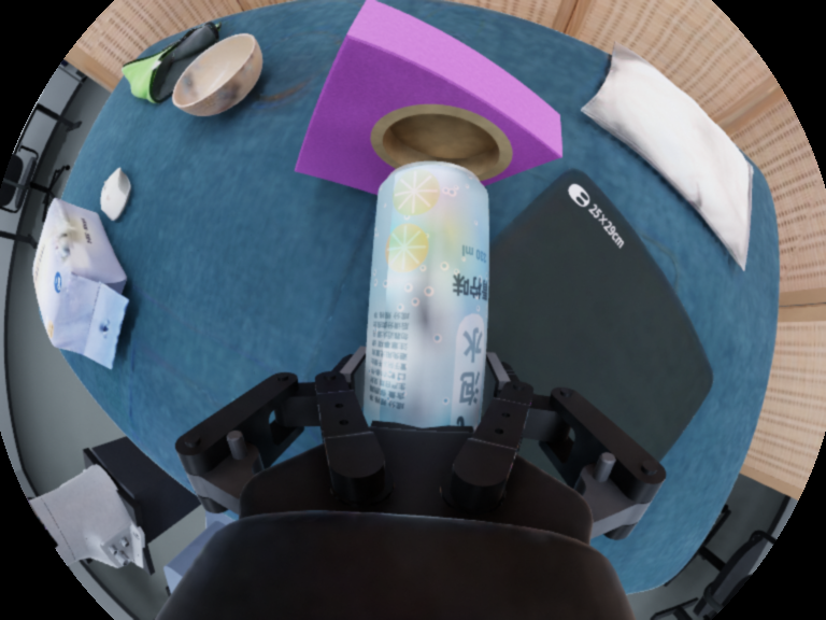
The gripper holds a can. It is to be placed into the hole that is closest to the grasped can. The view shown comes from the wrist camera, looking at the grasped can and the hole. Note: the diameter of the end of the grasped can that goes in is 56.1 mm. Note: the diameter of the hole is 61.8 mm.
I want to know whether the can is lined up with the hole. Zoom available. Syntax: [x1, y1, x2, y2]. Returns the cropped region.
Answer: [220, 60, 650, 490]
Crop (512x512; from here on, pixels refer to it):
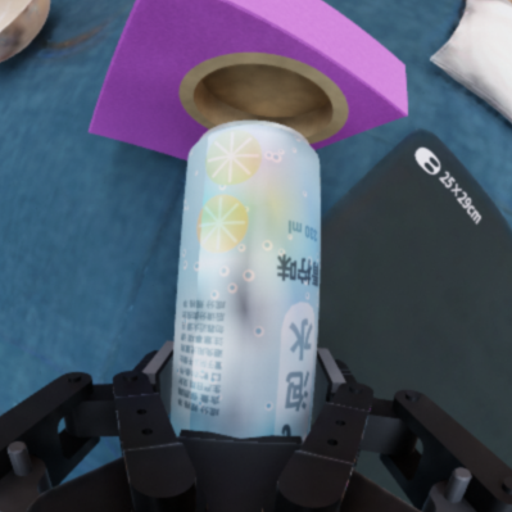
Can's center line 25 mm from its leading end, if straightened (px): (245, 201)
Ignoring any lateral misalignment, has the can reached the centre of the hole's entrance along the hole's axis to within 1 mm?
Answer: No
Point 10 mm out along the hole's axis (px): (259, 126)
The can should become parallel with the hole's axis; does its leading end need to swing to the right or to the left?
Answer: Right
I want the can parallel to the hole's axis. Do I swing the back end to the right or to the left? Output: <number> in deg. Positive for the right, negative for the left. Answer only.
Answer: -6
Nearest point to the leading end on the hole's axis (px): (256, 144)
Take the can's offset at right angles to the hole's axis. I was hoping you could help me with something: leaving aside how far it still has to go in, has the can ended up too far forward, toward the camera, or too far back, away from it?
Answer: back
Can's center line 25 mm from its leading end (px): (251, 202)
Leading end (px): (254, 148)
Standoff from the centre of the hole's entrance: 19.0 mm
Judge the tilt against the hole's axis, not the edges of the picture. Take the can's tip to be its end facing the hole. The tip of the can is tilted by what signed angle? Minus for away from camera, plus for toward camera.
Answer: -2°
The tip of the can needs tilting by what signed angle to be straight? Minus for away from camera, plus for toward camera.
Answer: +2°
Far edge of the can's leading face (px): (250, 171)
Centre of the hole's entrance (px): (262, 107)
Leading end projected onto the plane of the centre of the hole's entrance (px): (260, 112)
